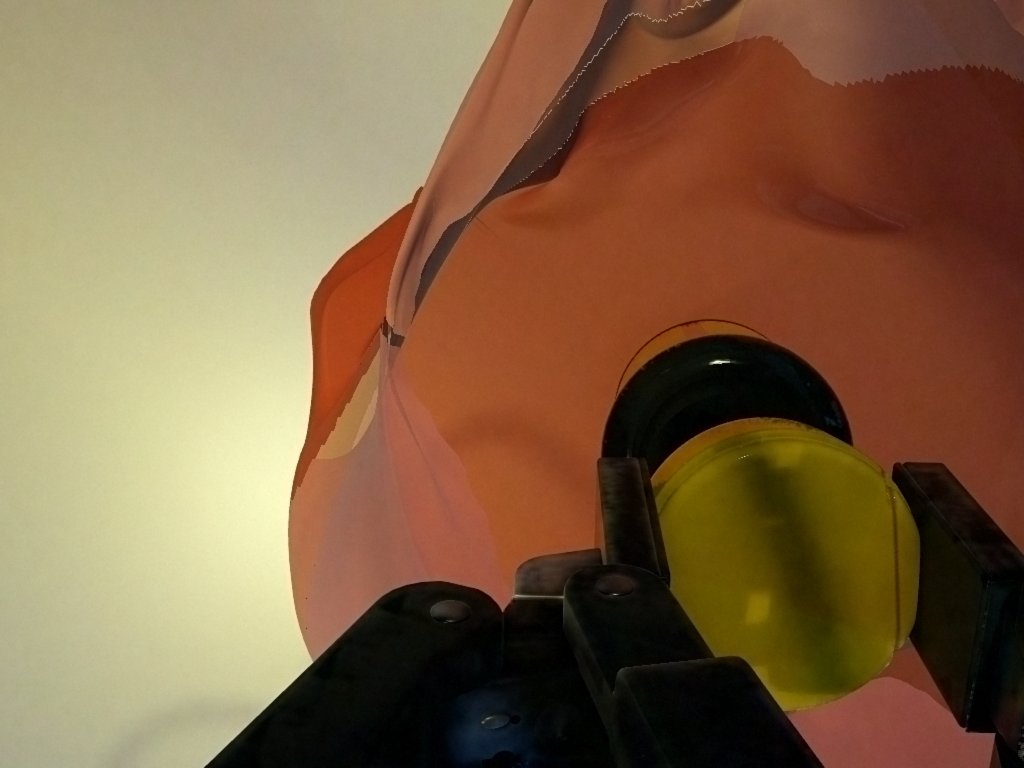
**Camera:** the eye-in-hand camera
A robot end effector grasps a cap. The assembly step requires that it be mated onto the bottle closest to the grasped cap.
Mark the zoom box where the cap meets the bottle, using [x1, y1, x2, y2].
[530, 320, 950, 740]
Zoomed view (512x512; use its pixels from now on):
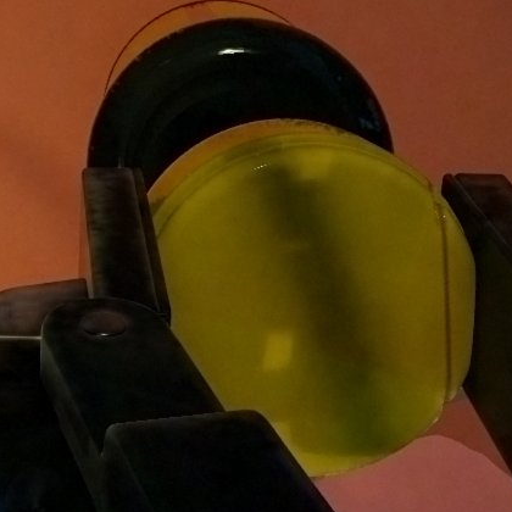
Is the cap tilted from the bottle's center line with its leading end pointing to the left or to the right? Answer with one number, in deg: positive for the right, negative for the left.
-6
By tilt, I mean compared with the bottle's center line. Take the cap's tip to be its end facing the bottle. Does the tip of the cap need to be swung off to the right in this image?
Yes.
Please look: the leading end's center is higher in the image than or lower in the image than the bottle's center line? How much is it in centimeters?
0.44 cm lower
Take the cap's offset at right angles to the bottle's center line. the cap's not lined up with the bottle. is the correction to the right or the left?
to the left
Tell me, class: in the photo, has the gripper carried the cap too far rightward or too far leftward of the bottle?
It has carried it too far rightward.
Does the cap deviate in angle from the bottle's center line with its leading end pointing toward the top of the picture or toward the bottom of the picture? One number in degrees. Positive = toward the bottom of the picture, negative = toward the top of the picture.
-2
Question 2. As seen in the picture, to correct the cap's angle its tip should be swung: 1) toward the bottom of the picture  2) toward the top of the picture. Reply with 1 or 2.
1
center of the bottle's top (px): (250, 201)
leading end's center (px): (281, 274)
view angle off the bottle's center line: 11 deg
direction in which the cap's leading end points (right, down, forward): [0.02, -0.14, 0.99]
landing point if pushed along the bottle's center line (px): (264, 232)
